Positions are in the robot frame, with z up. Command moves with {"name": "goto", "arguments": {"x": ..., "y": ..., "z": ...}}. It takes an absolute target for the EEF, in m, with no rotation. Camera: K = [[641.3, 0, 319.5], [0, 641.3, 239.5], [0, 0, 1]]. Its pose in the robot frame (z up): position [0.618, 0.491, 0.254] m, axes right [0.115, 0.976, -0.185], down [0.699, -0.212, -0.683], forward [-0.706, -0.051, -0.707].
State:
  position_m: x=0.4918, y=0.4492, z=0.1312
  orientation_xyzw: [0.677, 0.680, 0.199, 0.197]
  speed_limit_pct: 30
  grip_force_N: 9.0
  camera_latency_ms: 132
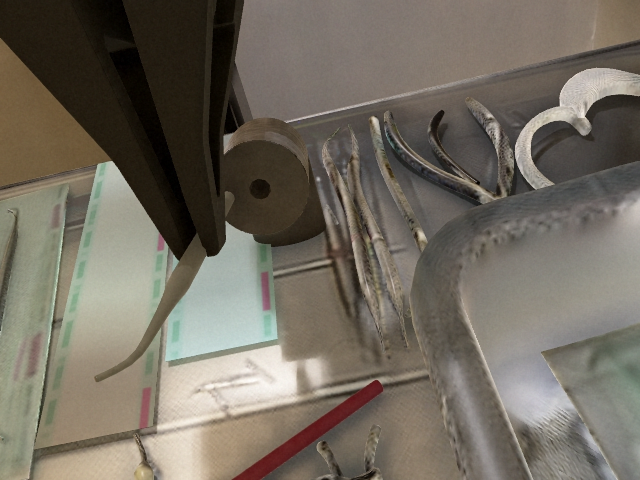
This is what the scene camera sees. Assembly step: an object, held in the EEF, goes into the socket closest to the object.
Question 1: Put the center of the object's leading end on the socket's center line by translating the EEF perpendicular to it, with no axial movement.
{"name": "goto", "arguments": {"x": 0.4918, "y": 0.4613, "z": 0.1313}}
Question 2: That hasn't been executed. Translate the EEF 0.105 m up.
{"name": "goto", "arguments": {"x": 0.4918, "y": 0.4492, "z": 0.2362}}
